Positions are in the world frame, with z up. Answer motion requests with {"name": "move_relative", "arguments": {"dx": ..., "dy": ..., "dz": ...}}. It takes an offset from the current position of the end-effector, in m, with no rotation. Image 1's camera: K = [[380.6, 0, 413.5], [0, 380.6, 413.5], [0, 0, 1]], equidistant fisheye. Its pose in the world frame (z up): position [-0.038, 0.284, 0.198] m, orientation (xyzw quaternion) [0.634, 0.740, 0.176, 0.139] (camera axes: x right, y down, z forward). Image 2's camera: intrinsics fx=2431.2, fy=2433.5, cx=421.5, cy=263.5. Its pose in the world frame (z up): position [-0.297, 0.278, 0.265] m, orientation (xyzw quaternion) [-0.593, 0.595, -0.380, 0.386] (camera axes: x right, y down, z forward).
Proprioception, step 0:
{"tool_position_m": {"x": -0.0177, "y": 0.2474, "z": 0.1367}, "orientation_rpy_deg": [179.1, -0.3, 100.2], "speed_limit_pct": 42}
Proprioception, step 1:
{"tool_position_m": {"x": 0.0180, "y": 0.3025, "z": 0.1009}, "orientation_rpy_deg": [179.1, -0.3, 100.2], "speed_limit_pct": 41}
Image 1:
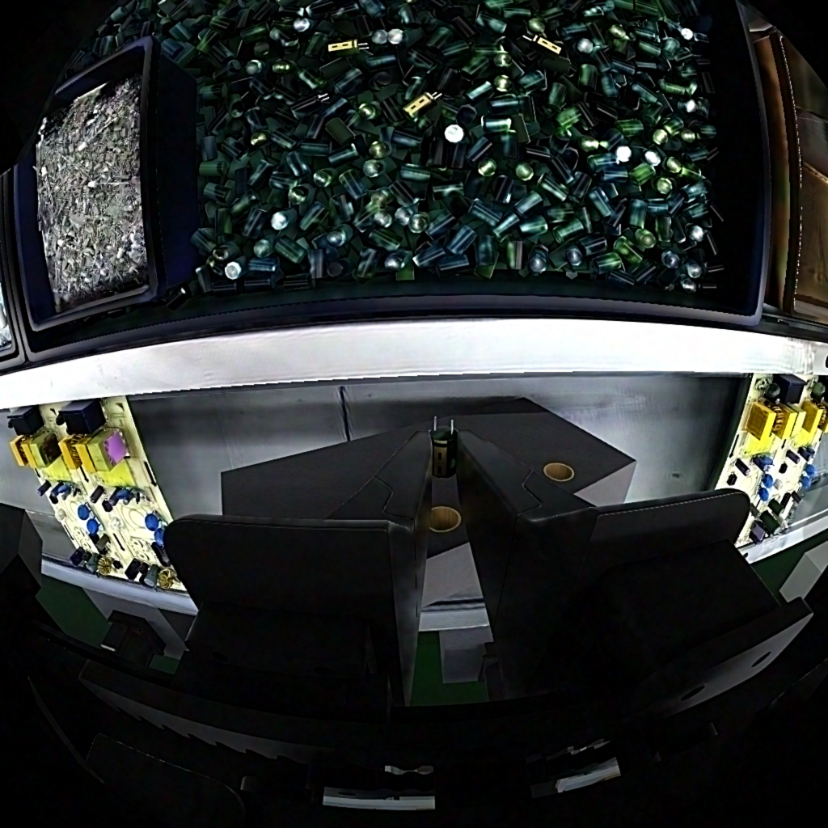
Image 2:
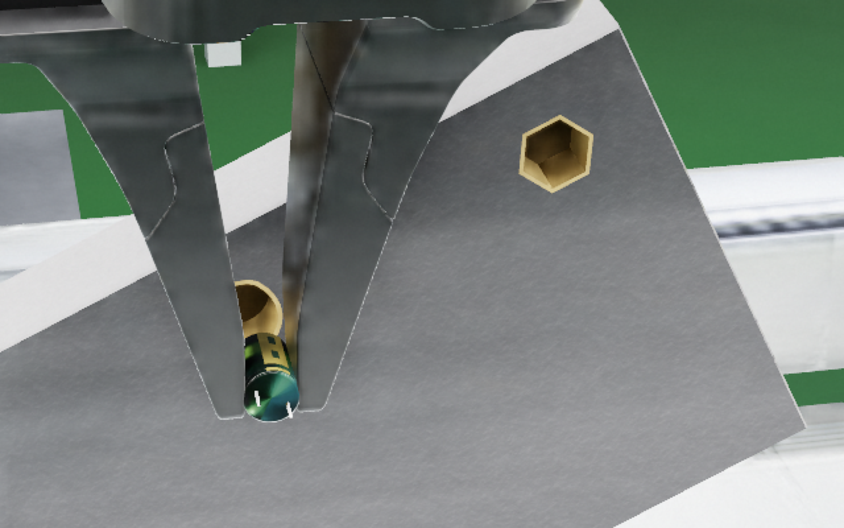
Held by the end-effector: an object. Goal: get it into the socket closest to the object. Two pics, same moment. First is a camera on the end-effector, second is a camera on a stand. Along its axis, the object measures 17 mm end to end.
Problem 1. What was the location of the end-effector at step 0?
{"x": -0.0177, "y": 0.2474, "z": 0.1367}

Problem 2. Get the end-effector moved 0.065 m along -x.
{"name": "move_relative", "arguments": {"dx": -0.0650, "dy": 0.0000, "dz": 0.0000}}

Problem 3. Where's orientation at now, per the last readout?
[179.1, -0.3, 100.2]

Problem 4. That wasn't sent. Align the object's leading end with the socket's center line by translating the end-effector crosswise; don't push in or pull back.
{"name": "move_relative", "arguments": {"dx": -0.0001, "dy": 0.0004, "dz": -0.0044}}
